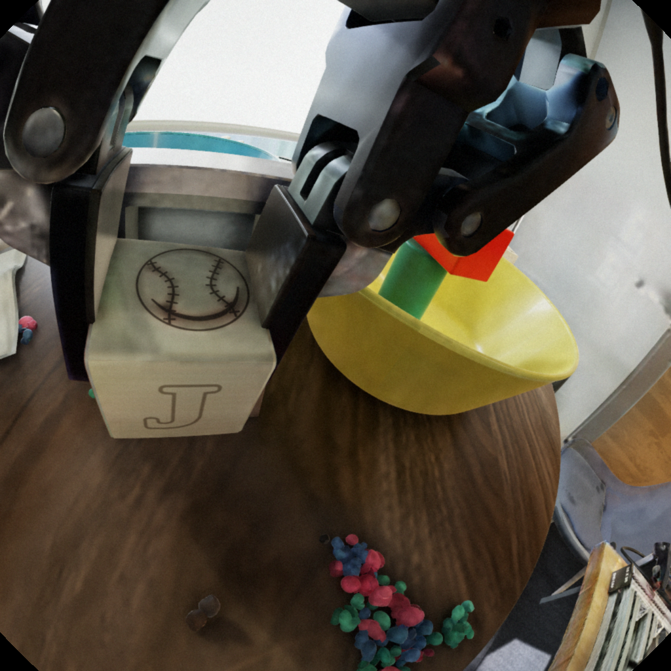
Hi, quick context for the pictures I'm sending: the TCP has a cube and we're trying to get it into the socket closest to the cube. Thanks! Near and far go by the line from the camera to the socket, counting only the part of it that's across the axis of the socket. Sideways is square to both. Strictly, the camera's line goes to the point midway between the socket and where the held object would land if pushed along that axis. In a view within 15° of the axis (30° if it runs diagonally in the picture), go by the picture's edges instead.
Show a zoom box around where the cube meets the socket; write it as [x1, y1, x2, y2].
[0, 80, 380, 460]
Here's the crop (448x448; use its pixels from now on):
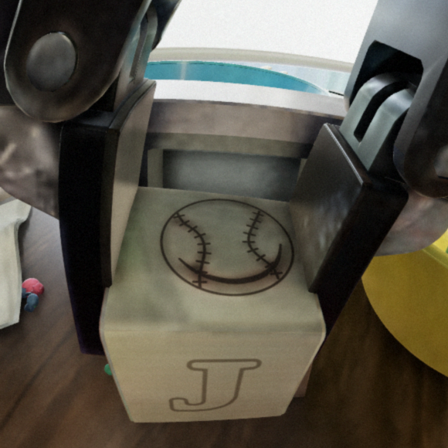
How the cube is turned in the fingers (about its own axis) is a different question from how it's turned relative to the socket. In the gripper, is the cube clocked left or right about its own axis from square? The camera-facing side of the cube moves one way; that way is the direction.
Left
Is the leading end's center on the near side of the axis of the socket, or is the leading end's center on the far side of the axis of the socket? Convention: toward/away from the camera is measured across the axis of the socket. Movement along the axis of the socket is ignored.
Far side
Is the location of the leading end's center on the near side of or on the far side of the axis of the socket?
Far side
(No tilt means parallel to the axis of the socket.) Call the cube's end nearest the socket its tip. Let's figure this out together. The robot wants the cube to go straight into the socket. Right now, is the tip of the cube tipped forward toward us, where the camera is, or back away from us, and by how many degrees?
Forward toward us, 8 degrees.
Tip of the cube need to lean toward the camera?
No
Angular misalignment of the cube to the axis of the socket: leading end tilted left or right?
Left
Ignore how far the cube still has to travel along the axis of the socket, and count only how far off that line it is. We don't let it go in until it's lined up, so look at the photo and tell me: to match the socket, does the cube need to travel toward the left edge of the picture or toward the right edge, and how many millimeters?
Toward the right edge, 3.5 mm
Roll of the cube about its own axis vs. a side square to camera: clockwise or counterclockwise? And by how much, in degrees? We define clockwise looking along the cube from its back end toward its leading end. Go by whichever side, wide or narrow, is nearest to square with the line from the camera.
5° clockwise
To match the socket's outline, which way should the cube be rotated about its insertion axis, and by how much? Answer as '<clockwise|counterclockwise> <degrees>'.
counterclockwise 6
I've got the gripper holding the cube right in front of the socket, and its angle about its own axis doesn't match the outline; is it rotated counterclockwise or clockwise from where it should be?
It's rotated 6° clockwise from where it should be.
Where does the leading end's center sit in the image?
(205, 251)
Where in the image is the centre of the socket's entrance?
(224, 225)
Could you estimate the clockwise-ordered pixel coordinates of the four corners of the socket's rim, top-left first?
(147, 148), (315, 159), (289, 286), (156, 284)
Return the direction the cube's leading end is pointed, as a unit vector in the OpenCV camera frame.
[-0.33, -0.78, 0.53]
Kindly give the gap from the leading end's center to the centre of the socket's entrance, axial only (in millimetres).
5.1
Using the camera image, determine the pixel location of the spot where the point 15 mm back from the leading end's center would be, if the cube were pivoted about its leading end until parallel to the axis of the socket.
(200, 302)
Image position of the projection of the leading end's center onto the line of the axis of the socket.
(223, 239)
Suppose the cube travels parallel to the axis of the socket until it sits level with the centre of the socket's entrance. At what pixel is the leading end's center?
(207, 237)
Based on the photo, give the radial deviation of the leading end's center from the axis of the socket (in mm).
4.8
